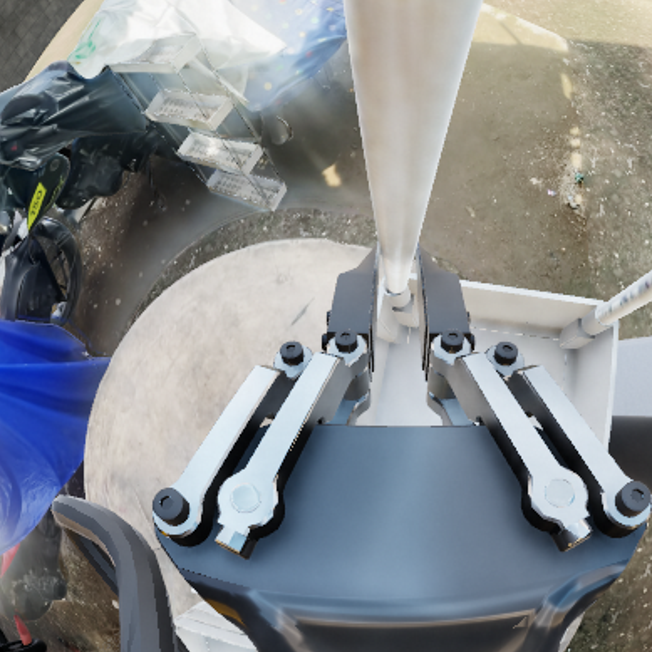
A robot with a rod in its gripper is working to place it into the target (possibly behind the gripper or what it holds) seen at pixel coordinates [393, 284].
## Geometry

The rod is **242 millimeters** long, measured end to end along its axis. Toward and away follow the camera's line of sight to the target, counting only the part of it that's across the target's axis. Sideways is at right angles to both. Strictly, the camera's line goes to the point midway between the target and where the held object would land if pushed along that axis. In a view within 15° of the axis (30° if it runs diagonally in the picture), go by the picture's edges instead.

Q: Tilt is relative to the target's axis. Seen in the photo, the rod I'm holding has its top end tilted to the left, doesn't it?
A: No

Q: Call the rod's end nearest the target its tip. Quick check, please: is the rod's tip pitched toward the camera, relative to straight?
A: No

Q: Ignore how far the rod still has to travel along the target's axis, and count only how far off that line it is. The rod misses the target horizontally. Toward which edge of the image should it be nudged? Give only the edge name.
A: left

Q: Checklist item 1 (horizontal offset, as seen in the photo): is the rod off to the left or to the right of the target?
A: Right

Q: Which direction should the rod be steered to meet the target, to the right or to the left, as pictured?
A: It should be steered to the left.
